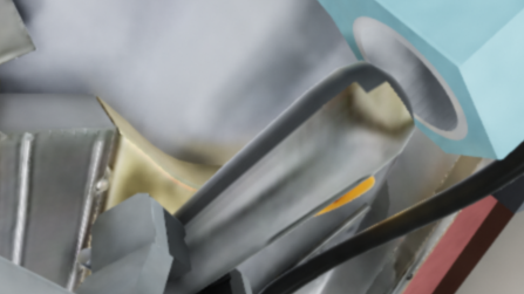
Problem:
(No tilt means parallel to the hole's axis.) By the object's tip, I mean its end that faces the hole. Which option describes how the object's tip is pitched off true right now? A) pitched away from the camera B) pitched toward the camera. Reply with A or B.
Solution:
B
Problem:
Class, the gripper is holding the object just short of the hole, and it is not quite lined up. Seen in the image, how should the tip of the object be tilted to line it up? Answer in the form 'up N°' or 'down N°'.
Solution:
up 4.5°
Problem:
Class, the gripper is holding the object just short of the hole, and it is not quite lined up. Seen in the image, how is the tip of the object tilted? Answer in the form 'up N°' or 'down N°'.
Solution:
down 4.5°
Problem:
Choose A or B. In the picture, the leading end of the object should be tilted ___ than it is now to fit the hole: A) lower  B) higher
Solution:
B
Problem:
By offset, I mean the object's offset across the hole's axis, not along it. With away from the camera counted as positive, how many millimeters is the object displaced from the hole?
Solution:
4 mm
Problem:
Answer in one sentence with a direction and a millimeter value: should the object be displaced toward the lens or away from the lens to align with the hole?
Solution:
It should be displaced 4 mm toward the lens.
